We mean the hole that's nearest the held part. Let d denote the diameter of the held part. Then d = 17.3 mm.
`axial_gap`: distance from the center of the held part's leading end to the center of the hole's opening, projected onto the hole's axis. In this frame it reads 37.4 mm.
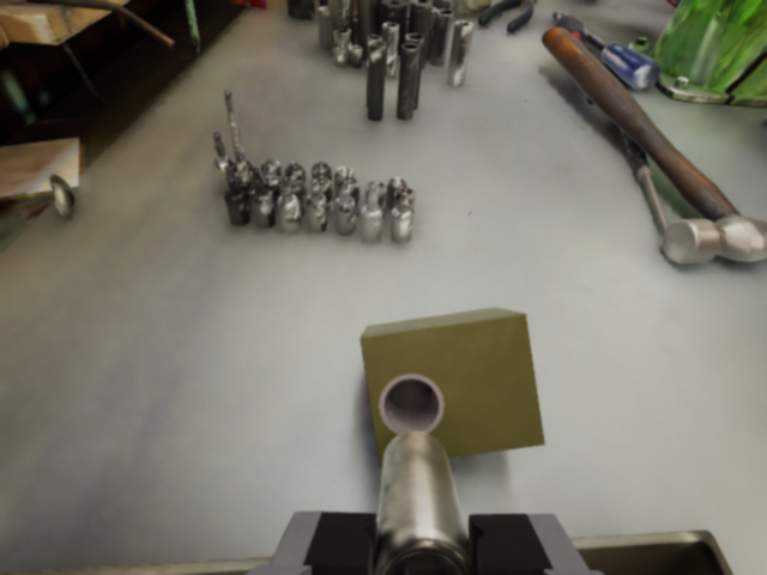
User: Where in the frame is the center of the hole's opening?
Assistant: (411, 405)
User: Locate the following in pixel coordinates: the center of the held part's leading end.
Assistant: (415, 460)
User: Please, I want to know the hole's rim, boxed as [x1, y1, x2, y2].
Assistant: [384, 378, 439, 432]
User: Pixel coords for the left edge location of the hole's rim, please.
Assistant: (384, 409)
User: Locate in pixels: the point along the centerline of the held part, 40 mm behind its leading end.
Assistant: (422, 555)
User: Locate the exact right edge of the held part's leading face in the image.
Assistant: (447, 456)
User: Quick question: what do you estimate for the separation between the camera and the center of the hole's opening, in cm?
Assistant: 16.3 cm
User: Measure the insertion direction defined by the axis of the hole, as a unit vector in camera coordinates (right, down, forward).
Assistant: [0.02, -0.01, 1.00]
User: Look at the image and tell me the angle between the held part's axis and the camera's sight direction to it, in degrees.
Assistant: 23°
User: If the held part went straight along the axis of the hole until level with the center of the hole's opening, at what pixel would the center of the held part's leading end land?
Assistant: (409, 418)
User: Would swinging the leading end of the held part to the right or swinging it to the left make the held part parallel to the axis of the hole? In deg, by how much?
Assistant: Left, 1°
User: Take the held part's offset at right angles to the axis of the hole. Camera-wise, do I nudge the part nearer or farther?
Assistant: nearer
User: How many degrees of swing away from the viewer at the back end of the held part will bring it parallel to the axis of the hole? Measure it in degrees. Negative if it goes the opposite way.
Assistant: -1
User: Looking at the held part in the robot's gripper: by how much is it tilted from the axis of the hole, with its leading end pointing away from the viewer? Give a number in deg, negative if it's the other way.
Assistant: -1
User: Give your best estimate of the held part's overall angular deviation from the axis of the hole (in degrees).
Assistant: 2°
